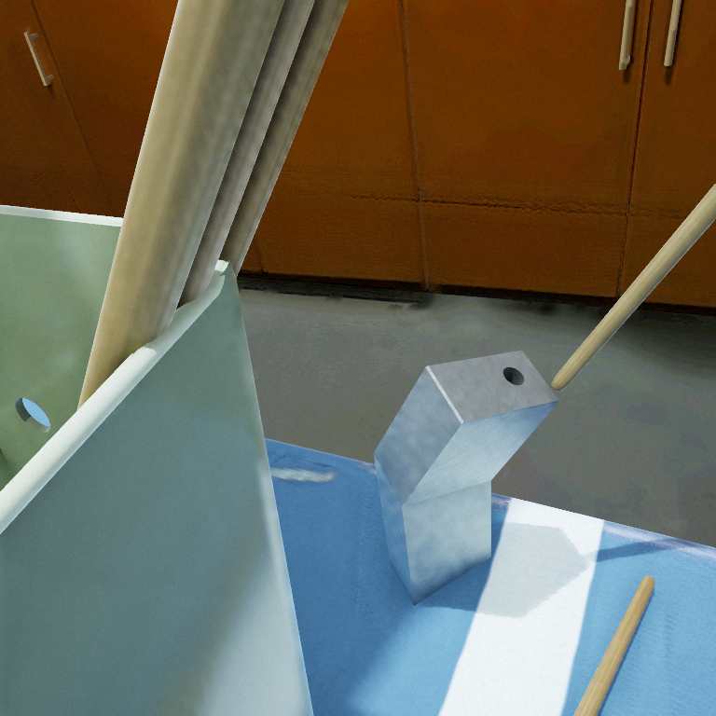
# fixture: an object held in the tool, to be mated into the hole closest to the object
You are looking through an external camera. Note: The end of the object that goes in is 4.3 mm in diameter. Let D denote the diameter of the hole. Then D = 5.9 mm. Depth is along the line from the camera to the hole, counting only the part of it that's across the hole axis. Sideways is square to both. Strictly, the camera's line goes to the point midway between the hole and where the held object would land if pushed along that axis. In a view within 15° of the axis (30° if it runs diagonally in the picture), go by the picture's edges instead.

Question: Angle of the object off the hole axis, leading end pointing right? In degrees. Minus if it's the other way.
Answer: -1

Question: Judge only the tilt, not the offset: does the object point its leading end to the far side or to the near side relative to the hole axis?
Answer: near side

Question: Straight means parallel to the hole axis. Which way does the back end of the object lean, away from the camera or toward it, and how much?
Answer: Away from the camera, 17 degrees.

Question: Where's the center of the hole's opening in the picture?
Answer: (513, 376)

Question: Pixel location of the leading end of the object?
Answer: (555, 388)

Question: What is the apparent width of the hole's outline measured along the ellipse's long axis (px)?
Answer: 24

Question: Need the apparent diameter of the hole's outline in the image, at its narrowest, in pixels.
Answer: 15

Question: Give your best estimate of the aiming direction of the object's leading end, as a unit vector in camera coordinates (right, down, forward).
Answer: [-0.49, 0.74, 0.46]

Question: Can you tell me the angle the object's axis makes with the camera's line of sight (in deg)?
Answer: 70

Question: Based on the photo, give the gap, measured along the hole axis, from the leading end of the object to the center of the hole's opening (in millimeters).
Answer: 0.5

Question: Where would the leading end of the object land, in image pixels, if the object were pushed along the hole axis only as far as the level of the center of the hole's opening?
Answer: (553, 390)

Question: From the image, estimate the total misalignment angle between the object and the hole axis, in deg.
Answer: 17
